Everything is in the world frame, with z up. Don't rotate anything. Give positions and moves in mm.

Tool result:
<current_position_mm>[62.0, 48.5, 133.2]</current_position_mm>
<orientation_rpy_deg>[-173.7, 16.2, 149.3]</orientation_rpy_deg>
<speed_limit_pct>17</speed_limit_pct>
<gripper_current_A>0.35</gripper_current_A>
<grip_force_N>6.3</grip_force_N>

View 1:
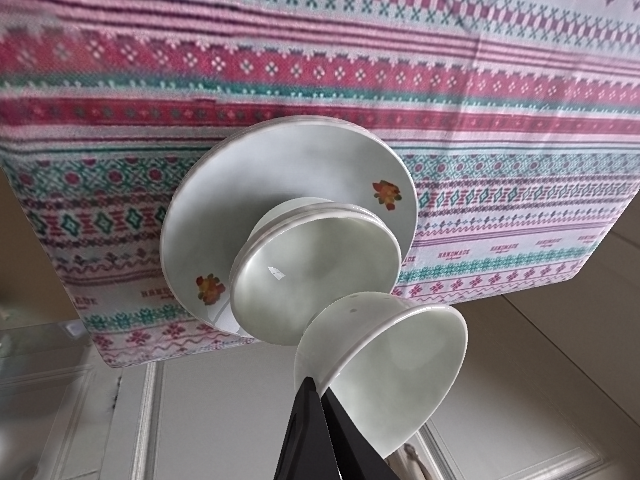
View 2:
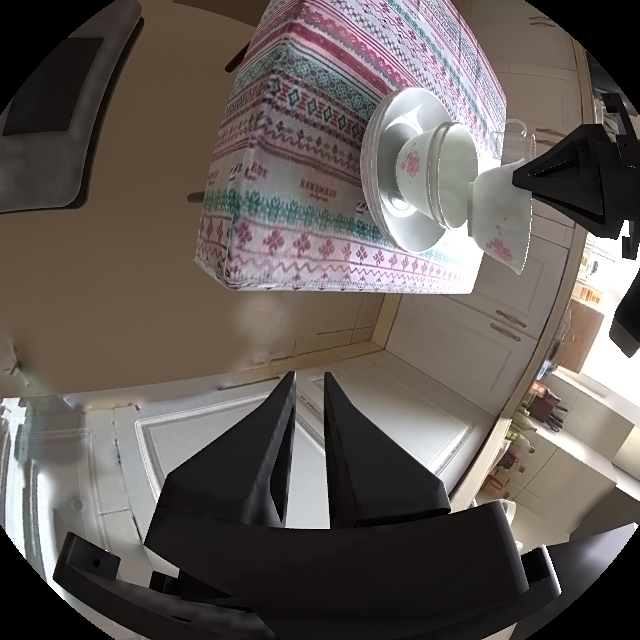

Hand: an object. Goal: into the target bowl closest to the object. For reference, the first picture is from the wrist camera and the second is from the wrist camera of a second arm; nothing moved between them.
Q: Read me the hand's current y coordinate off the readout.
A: 48.5 mm
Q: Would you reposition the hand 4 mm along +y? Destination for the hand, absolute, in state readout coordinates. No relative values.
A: [62.0, 52.5, 133.2]
